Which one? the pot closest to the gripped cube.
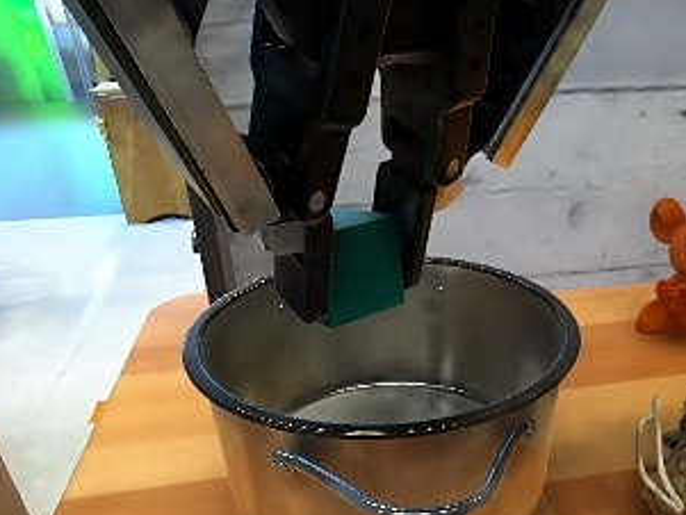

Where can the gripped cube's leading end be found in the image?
(344, 305)
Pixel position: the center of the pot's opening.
(383, 318)
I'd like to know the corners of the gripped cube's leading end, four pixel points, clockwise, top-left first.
(286, 308), (356, 286), (405, 303), (331, 329)
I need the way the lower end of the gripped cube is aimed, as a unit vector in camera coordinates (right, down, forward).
[0.09, 0.90, 0.43]
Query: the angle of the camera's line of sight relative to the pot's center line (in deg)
65
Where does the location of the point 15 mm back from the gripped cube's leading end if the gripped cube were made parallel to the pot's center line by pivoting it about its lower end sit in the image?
(341, 263)
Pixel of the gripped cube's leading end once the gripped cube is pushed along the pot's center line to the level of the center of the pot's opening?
(345, 317)
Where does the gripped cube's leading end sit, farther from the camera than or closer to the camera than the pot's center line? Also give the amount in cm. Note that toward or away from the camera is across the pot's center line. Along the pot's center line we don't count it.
0.28 cm farther
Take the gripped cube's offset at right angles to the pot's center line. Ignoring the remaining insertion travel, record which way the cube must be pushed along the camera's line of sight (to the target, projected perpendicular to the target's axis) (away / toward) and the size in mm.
Toward, 2.8 mm
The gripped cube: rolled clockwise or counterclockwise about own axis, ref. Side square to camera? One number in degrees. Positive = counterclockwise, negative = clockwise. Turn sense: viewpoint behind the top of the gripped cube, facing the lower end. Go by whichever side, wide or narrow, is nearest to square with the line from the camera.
30
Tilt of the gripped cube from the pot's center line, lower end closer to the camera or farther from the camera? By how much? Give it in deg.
5° closer
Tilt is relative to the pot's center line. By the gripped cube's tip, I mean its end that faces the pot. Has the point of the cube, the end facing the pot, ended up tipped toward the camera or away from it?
Toward the camera
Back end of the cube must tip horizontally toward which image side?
Right
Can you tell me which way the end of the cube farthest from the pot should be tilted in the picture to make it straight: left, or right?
Right
